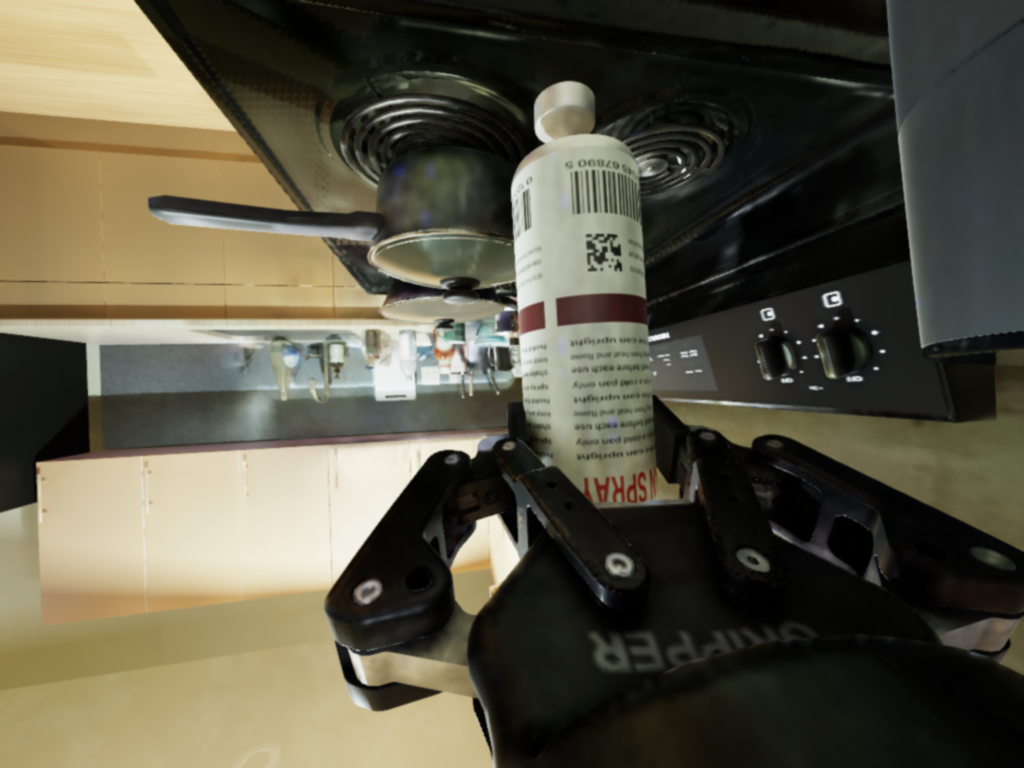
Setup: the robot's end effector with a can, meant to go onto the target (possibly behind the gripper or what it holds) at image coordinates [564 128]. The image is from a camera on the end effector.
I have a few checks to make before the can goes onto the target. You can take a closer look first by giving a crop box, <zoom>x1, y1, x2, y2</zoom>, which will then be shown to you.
<zoom>400, 60, 760, 420</zoom>
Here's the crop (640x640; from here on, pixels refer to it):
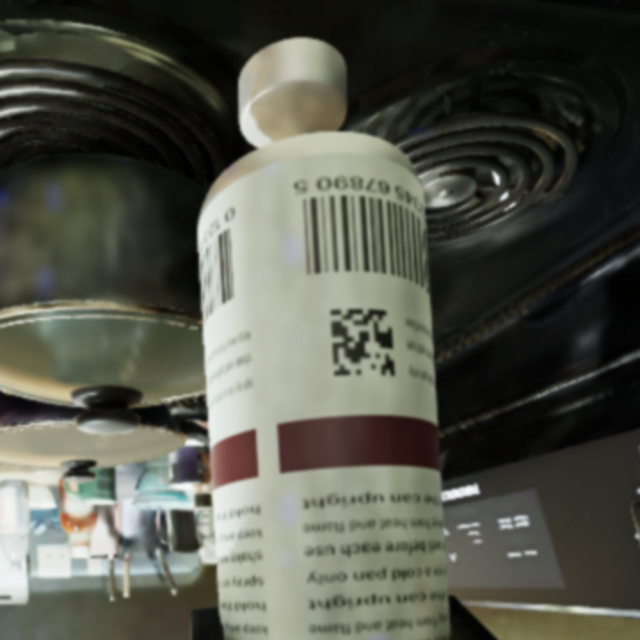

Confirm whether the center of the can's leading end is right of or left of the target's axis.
Right

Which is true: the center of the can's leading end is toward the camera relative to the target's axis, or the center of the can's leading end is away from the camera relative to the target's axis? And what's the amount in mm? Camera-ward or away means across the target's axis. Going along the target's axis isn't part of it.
Toward, 1.9 mm

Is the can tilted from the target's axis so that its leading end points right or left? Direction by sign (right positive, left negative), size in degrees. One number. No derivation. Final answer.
-1.4

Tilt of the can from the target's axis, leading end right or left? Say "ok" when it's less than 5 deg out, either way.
ok

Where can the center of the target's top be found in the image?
[292, 121]

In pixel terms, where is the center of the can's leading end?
[306, 201]

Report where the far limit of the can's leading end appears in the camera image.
[307, 252]

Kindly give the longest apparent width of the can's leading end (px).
218 px

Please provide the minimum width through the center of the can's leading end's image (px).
120 px

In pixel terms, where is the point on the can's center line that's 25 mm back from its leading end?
[312, 304]

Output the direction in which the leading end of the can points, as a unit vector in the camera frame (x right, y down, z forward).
[-0.06, -1.00, 0.01]

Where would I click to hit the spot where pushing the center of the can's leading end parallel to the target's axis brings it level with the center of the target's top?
[303, 114]

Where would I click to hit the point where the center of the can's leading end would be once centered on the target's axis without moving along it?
[295, 206]

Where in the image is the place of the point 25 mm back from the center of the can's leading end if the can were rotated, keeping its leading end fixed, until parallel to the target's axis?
[309, 304]
